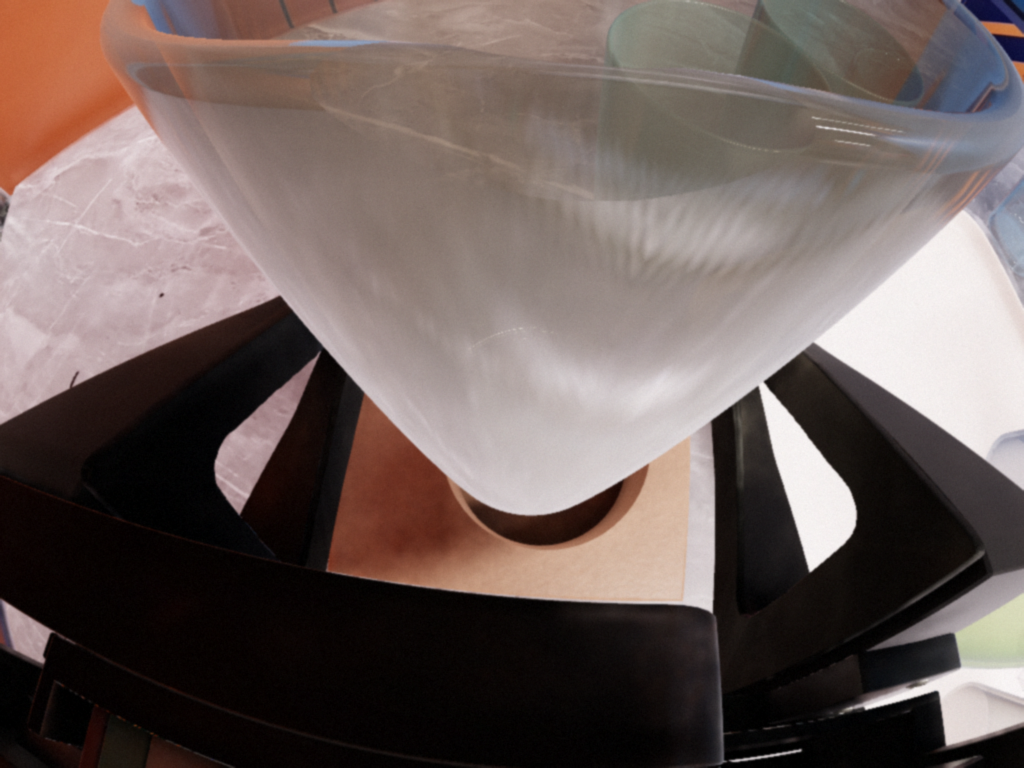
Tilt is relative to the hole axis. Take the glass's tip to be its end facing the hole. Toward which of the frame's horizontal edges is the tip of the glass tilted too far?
Toward the bottom edge

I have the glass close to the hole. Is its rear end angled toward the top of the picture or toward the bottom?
Top

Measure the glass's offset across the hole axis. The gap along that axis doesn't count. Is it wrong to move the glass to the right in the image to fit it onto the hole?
No

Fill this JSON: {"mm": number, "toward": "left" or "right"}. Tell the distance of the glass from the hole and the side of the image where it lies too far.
{"mm": 5.9, "toward": "left"}

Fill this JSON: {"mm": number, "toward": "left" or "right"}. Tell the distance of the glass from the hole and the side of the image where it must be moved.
{"mm": 5.9, "toward": "right"}

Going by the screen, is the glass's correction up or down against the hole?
The correction is down on the screen.

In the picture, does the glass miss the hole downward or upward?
It misses upward in the picture.

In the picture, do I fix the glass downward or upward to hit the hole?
Fix it downward in the picture.
